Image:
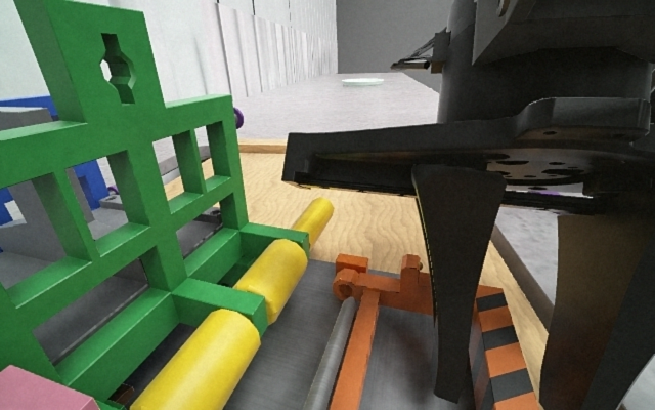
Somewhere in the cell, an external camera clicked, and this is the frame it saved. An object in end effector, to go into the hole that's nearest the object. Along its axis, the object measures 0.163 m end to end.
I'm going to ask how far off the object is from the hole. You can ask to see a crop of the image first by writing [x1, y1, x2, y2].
[280, 280, 390, 390]
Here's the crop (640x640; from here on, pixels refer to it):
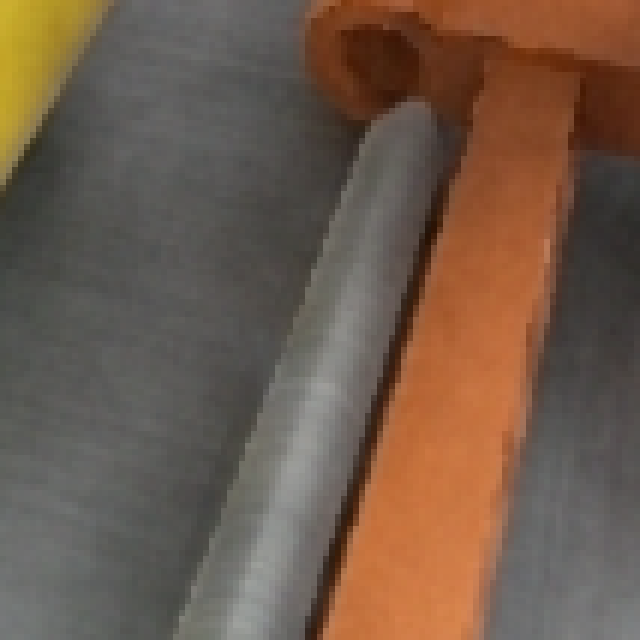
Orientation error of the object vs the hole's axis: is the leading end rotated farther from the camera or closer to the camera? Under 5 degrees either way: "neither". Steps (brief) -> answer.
Leading end at [416, 112]
30 mm back along its center line: [328, 371]
If it were straight, that would be at [307, 444]
The difference has a component of 65.2 px closer to the camera
At about 10.34 px/mm, that's 65.2 / 10.34 = 6.3 mm
Its tail end leans asin(6.3 / 30) = 12° that way, so its leading end points farther from the camera
So: Farther
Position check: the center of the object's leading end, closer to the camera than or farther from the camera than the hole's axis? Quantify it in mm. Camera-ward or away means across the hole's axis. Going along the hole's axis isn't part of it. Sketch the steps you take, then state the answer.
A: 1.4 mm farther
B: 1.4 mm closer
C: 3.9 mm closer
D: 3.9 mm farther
Leading end at [416, 112], hole at [378, 65]
Gap along the axis ≈ 7.3 mm
Pushed straight in, it lands at [436, 49]
Its miss has a component of 35.7 px closer to the camera
Scale that way ≈ 9.1 px/mm
Offset = 35.7 / 9.1 = 3.9 mm
So: C
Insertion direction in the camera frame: [0.30, -0.43, 0.85]
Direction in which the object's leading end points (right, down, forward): [0.25, -0.24, 0.94]
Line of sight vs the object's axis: 33 degrees
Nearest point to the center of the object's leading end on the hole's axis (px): [356, 127]
